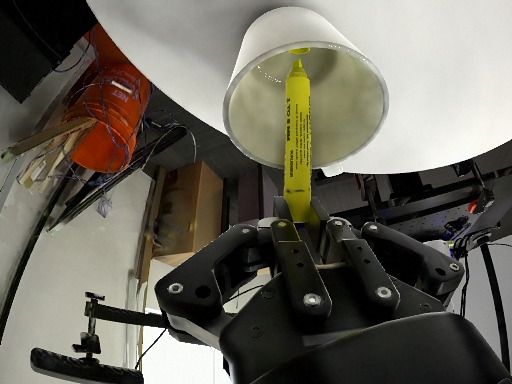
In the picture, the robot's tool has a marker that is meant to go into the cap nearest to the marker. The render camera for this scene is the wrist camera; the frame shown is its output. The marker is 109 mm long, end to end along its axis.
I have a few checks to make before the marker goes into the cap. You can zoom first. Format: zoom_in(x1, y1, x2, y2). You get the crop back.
zoom_in(230, 10, 330, 110)
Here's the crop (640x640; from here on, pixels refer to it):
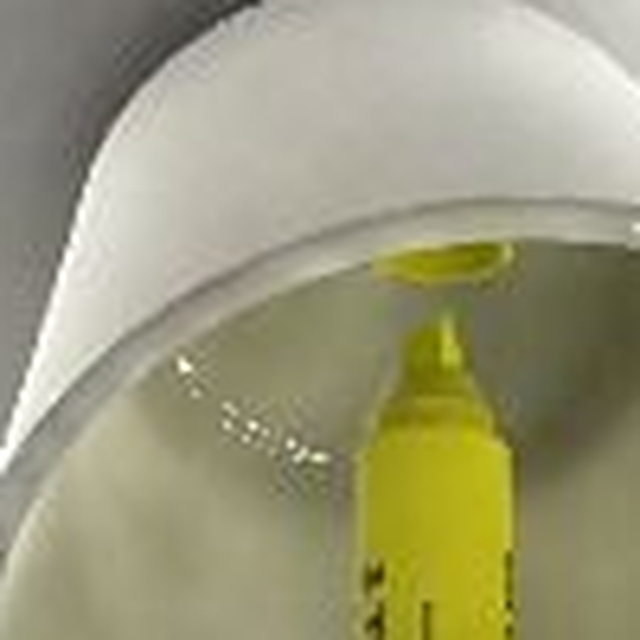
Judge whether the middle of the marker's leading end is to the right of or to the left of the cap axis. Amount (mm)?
left, 0.3 mm
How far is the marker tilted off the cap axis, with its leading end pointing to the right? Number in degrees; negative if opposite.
0
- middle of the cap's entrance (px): (433, 253)
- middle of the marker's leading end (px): (432, 316)
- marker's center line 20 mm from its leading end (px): (437, 487)
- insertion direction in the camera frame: [0.01, -0.99, -0.11]
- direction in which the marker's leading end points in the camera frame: [0.01, -1.00, -0.08]
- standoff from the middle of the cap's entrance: 6.7 mm
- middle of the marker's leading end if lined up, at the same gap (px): (435, 308)
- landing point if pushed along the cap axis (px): (431, 262)
